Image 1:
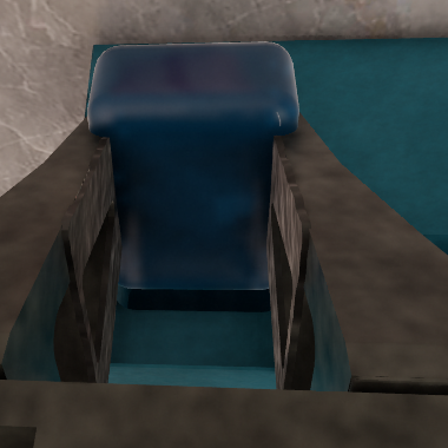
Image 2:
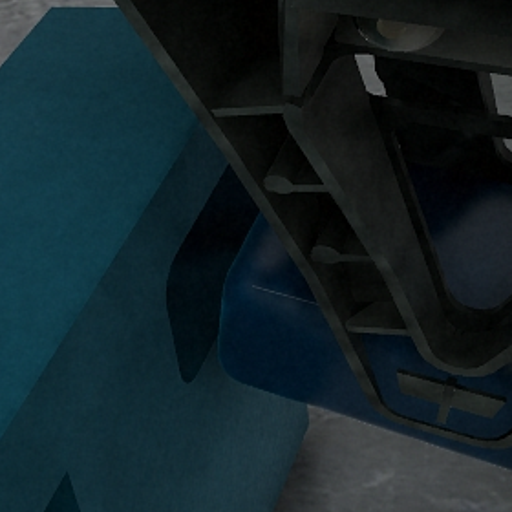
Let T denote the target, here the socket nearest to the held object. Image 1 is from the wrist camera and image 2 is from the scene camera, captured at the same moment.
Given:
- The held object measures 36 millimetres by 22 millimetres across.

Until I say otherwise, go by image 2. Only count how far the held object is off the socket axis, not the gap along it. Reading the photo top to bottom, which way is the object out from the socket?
Toward the top
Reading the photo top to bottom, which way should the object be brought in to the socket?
Toward the bottom
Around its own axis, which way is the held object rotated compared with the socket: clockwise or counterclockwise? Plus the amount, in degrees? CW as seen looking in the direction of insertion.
0 degrees
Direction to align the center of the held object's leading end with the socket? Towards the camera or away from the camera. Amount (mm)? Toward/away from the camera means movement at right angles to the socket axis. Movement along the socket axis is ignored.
0.8 mm away
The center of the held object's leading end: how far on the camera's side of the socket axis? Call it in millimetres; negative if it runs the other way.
+0.8
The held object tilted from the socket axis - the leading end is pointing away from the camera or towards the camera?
Towards
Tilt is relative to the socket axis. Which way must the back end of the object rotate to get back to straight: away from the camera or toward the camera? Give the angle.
Toward the camera, 8°
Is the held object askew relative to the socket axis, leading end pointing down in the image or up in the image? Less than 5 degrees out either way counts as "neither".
Up
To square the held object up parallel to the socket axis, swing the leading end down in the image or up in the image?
Down
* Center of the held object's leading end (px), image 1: [195, 259]
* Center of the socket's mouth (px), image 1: [198, 264]
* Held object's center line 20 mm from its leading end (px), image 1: [194, 192]
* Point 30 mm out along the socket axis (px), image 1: [196, 185]
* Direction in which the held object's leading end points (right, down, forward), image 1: [0.08, 0.72, 0.69]
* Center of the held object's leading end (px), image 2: [253, 250]
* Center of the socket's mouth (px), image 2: [219, 256]
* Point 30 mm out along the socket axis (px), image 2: [436, 285]
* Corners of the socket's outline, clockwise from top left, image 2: [253, 120], [267, 237], [185, 398], [161, 279]
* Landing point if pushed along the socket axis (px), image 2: [219, 246]
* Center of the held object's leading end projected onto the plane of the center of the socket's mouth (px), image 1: [196, 270]
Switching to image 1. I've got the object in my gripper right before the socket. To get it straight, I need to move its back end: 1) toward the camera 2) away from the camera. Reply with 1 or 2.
1
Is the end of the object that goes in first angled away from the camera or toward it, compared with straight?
toward
